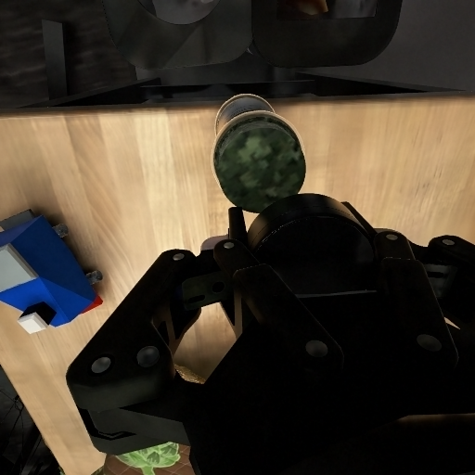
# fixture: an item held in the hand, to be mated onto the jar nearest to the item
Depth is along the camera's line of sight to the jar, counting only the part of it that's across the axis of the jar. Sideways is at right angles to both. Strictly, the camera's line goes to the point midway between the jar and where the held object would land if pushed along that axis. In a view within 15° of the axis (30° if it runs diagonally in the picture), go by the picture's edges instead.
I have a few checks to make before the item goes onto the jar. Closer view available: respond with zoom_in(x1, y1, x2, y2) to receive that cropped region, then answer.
zoom_in(130, 90, 370, 330)
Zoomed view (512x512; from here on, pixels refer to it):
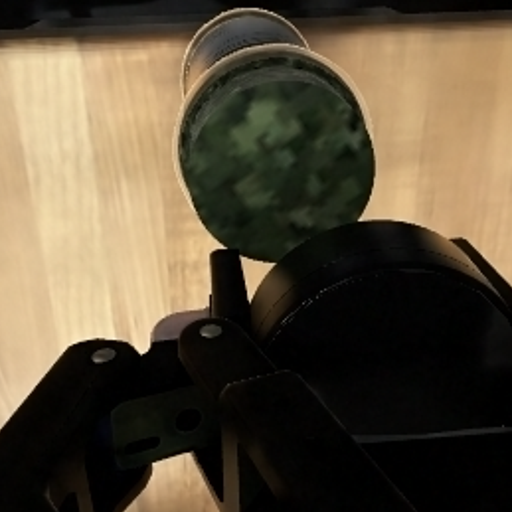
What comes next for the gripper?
Move the item 4.1 mm left and 28.1 mm closer to the camera. Then slide it straight on.
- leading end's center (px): (365, 334)
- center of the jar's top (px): (281, 177)
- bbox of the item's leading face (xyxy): [243, 219, 487, 430]
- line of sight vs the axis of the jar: 19°
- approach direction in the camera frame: [-0.04, -0.49, 0.87]
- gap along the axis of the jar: 27.3 mm
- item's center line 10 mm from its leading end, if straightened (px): (376, 361)
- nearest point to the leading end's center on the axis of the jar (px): (298, 223)
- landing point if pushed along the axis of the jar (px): (340, 275)
